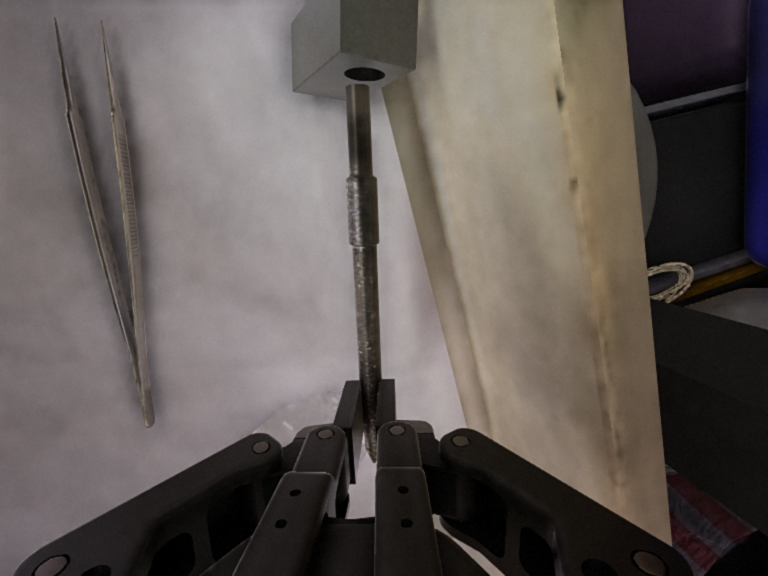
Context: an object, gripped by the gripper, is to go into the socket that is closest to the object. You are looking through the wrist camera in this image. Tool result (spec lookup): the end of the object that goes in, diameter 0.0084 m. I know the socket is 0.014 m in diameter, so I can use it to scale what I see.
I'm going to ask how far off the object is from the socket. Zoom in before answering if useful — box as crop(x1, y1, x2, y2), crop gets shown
crop(270, 0, 450, 180)
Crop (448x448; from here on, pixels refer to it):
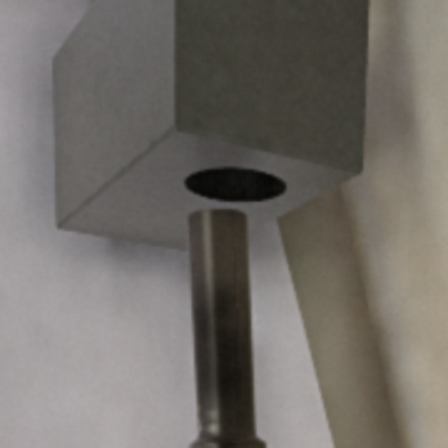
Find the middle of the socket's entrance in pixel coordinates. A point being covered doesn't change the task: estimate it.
(235, 185)
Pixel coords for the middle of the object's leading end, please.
(217, 215)
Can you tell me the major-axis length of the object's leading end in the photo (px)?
61 px
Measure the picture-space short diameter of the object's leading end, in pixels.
16 px
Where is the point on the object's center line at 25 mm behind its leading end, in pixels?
(225, 407)
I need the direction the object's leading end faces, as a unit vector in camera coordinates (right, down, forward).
[-0.03, -0.97, -0.25]
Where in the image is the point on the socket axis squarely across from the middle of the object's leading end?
(235, 219)
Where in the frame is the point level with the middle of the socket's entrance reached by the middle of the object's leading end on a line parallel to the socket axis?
(217, 181)
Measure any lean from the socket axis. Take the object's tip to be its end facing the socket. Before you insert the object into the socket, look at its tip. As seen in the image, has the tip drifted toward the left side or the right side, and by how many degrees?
The left side, 3 degrees
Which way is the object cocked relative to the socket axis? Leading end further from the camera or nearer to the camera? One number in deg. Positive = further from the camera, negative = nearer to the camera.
-2
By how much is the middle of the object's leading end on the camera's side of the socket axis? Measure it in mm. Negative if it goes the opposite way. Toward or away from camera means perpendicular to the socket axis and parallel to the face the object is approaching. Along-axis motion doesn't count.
1.4
